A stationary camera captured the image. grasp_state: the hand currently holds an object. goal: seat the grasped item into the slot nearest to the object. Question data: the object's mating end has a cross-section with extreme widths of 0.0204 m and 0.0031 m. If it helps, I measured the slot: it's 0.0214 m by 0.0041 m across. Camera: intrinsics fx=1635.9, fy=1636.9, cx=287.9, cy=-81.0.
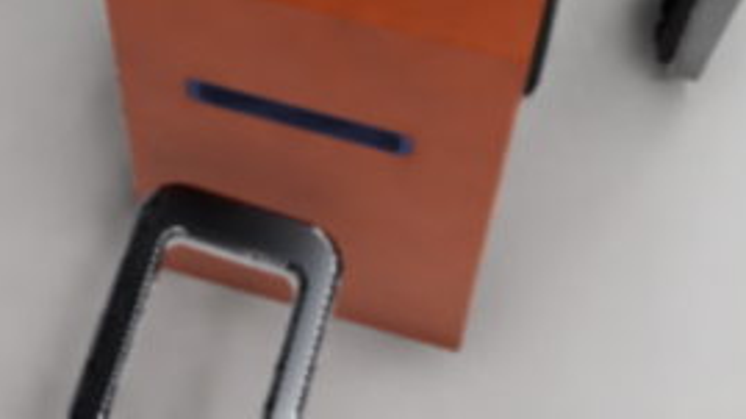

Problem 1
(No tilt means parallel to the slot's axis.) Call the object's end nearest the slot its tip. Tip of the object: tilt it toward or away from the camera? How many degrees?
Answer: Away, 3°

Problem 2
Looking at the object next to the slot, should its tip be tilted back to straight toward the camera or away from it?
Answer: Its tip should be tilted back away from the camera.

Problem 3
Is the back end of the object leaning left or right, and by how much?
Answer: Right, 2°

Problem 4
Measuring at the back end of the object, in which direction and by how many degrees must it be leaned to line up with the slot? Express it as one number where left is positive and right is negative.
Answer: +2°

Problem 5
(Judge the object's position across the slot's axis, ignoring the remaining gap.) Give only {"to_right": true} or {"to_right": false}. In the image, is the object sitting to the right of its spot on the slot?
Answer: {"to_right": false}

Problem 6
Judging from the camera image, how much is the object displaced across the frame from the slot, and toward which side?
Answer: 1.7 mm toward the left

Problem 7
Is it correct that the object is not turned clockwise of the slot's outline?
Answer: No

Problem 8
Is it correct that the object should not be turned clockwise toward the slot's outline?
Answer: Yes

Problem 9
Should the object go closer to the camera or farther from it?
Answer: Farther

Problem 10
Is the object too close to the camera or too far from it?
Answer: Too close
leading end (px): [250, 206]
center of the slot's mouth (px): [298, 117]
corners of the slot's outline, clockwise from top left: [197, 81], [401, 134], [398, 154], [199, 101]
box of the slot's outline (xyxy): [197, 81, 401, 154]
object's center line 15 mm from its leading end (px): [204, 355]
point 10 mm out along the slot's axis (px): [269, 203]
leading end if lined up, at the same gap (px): [262, 226]
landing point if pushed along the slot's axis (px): [287, 97]
